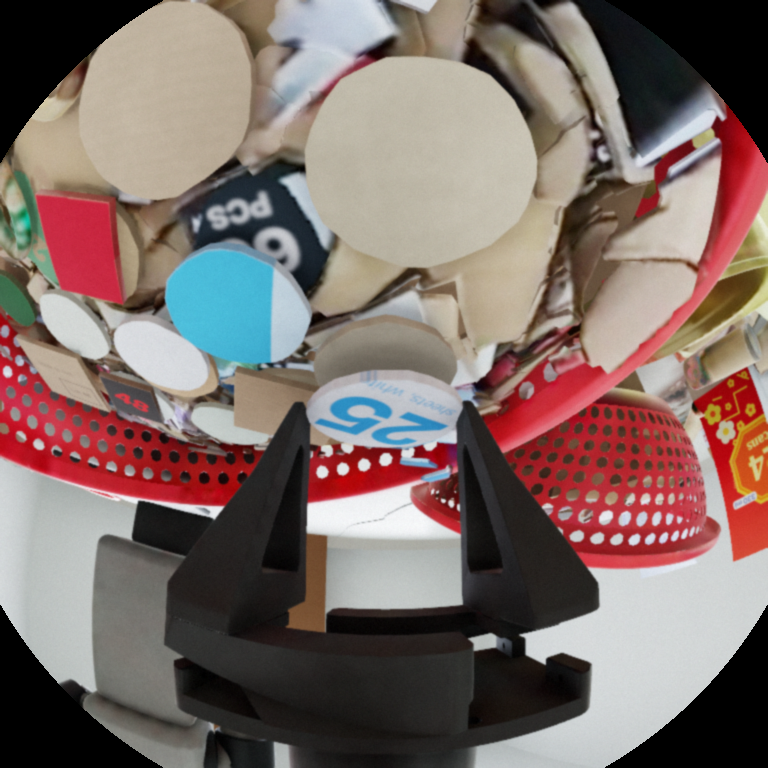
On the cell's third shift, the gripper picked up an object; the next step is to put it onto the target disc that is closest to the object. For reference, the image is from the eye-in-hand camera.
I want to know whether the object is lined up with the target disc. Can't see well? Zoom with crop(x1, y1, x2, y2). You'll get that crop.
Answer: crop(270, 280, 510, 520)
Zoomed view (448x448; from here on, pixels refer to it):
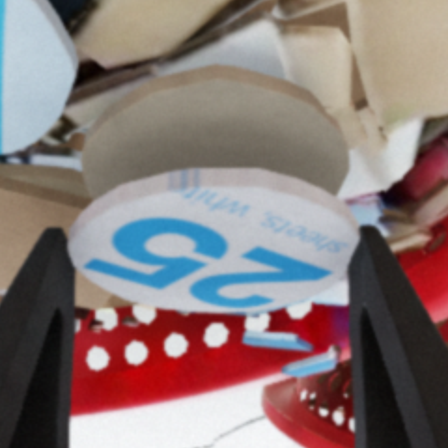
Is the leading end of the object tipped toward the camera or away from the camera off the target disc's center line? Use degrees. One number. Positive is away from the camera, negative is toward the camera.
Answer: -1
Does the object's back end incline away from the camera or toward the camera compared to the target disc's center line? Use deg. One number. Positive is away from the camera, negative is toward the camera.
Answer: 1
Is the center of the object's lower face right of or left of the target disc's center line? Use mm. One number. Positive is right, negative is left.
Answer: 0
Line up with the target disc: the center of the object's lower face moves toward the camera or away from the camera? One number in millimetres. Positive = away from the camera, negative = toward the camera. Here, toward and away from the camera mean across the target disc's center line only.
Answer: -7
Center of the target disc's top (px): [214, 177]
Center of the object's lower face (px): [213, 247]
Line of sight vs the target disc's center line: 55°
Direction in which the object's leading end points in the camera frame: [-0.01, -0.84, 0.54]
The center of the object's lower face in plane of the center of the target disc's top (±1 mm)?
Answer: No
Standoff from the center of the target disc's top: 13 mm
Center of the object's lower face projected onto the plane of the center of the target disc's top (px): [213, 195]
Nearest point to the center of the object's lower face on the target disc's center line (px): [215, 231]
